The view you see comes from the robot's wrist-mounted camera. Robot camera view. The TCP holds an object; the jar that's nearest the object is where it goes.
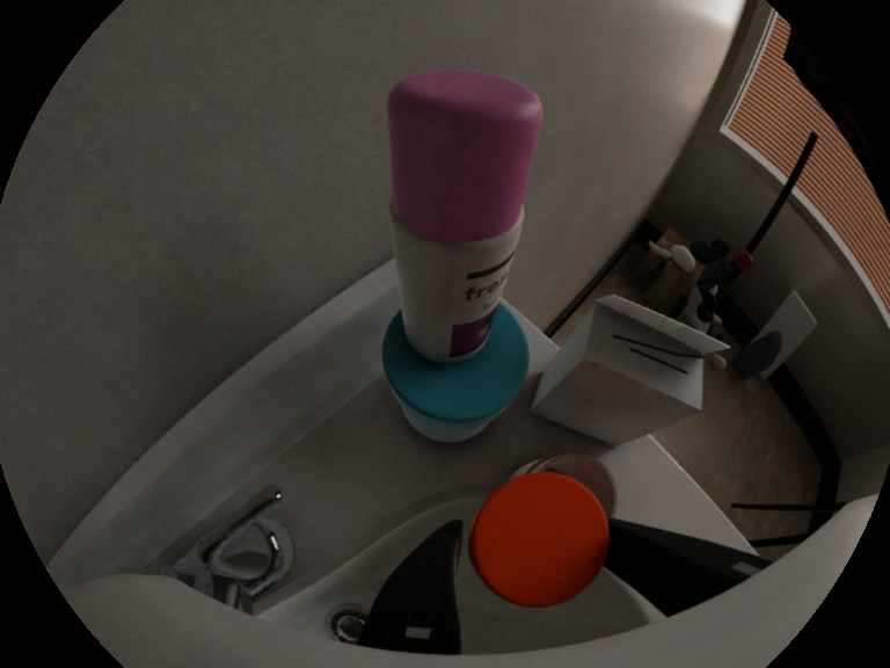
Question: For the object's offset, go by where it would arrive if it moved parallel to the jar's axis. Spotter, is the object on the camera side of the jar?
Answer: Yes

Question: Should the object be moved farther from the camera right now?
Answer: Yes

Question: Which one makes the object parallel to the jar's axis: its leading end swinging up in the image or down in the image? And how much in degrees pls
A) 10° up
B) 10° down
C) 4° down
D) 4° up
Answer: A

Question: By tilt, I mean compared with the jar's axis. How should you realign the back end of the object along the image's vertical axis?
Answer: Tilt it down

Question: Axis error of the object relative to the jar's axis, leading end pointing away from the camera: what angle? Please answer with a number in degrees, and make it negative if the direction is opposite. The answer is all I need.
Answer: 5
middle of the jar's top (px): (574, 501)
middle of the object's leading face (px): (533, 541)
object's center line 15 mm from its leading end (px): (543, 539)
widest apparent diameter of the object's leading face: 127 px
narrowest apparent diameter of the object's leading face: 119 px
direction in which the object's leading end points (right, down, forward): [0.00, 0.64, 0.77]
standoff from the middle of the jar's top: 16 mm
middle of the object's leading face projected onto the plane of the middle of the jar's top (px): (522, 537)
